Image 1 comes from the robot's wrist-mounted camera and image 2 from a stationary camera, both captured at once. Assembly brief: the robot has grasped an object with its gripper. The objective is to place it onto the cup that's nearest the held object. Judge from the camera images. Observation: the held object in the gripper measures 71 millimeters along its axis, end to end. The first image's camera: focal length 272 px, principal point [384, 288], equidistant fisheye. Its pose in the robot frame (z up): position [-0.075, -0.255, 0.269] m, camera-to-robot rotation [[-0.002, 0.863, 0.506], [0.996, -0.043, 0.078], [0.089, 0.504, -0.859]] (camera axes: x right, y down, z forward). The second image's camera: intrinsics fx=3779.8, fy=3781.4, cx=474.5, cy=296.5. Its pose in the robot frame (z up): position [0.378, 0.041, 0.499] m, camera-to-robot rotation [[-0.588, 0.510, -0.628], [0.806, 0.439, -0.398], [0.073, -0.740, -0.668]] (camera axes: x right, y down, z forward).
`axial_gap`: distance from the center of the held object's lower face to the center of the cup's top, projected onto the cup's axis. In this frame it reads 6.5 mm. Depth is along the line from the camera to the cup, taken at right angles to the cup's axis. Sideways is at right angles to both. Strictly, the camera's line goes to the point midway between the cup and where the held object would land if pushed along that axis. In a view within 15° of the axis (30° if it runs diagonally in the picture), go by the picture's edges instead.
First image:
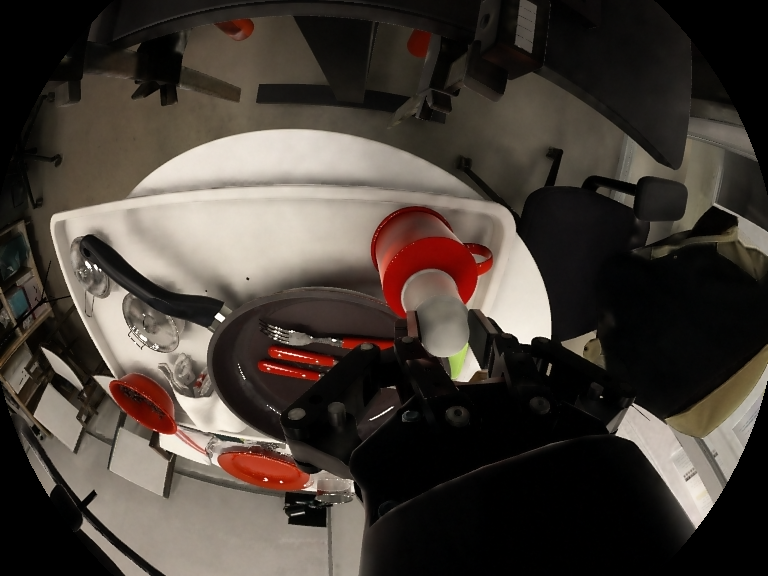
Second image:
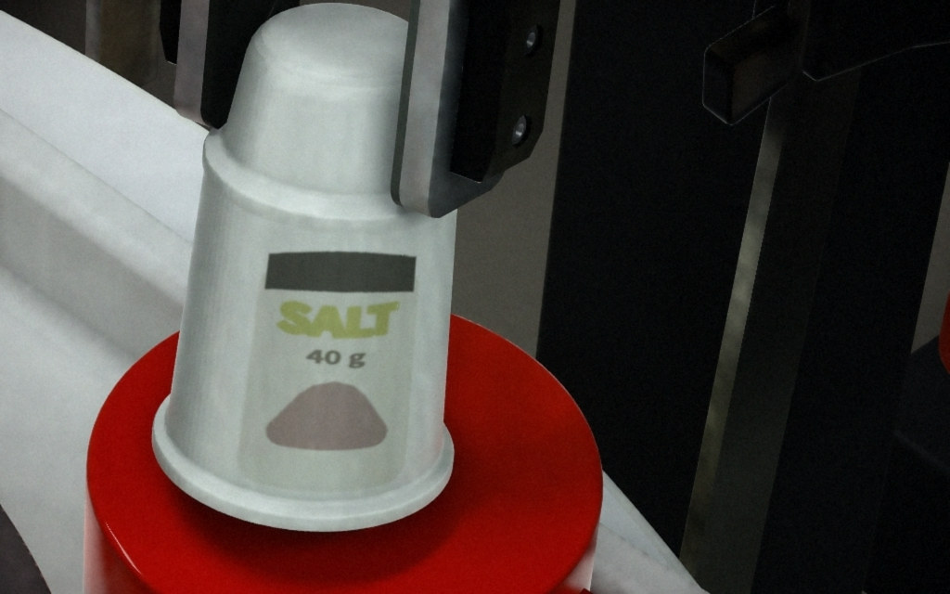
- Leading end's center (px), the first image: [429, 296]
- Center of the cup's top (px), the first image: [432, 284]
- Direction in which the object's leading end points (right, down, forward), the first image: [0.01, -0.31, 0.95]
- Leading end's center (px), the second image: [302, 451]
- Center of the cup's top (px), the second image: [346, 463]
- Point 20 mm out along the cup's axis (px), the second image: [352, 370]
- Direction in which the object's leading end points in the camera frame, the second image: [-0.11, 0.87, 0.48]
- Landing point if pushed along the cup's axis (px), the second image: [300, 481]
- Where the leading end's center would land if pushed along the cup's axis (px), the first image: [427, 292]
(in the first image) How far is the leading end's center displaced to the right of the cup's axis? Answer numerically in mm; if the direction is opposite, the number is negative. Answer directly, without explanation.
-6.1
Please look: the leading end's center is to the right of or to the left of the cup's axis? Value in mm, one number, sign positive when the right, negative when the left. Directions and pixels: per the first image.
-6.1
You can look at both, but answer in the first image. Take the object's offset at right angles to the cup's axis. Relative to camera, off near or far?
Far
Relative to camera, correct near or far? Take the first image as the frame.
Near
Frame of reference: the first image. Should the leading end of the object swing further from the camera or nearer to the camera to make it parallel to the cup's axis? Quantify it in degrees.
13° nearer
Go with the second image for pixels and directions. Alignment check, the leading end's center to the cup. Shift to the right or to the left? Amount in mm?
6.9 mm right
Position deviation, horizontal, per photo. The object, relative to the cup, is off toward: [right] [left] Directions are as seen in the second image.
Left
